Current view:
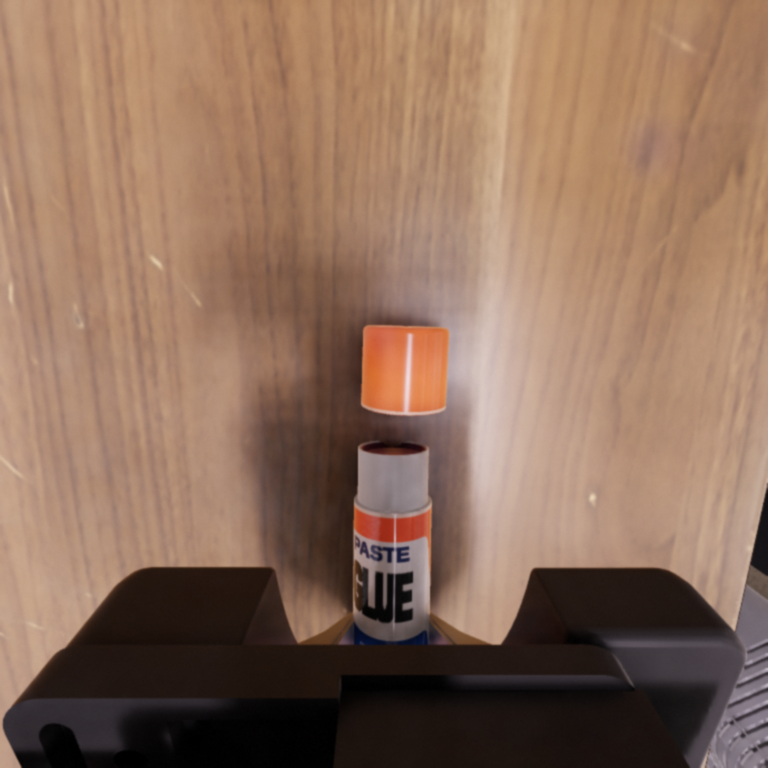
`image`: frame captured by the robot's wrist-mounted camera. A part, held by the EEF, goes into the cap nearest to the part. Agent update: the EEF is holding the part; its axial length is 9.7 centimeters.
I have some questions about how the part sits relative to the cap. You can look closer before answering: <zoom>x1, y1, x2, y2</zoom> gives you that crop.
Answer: <zoom>170, 280, 590, 700</zoom>
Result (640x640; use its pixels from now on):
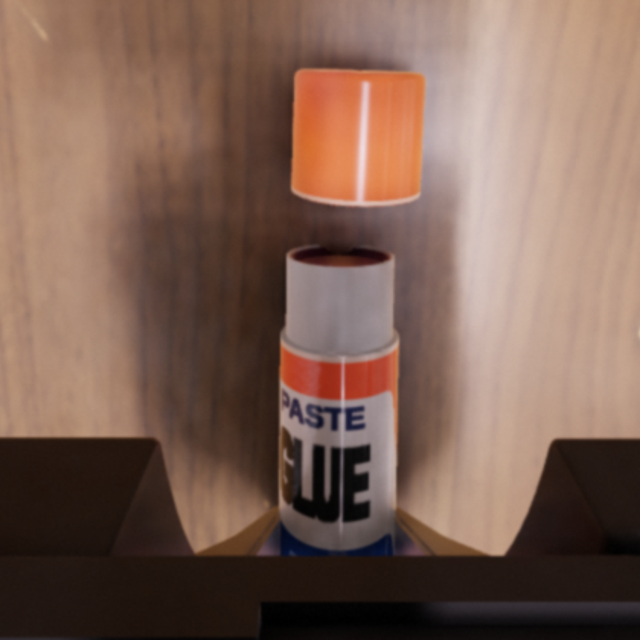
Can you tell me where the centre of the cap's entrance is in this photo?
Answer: x=355, y=190
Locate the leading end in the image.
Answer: x=340, y=254
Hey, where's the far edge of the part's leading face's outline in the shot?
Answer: x=341, y=243
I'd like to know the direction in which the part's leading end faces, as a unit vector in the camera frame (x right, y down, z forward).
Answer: [0.01, -1.00, -0.06]
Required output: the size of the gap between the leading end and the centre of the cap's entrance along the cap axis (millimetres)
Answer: 15.6 mm
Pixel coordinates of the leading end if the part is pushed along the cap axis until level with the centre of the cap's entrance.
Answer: x=342, y=186
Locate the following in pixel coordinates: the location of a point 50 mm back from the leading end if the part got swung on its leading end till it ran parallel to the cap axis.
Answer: x=333, y=454
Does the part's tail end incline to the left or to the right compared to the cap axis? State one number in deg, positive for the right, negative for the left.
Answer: 1
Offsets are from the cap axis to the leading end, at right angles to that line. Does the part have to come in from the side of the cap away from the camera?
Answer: Yes
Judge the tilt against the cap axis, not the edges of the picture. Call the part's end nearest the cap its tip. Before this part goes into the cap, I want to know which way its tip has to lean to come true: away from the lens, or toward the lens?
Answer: Toward the lens
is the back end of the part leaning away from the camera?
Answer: no
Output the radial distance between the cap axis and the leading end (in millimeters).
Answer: 4.7 mm
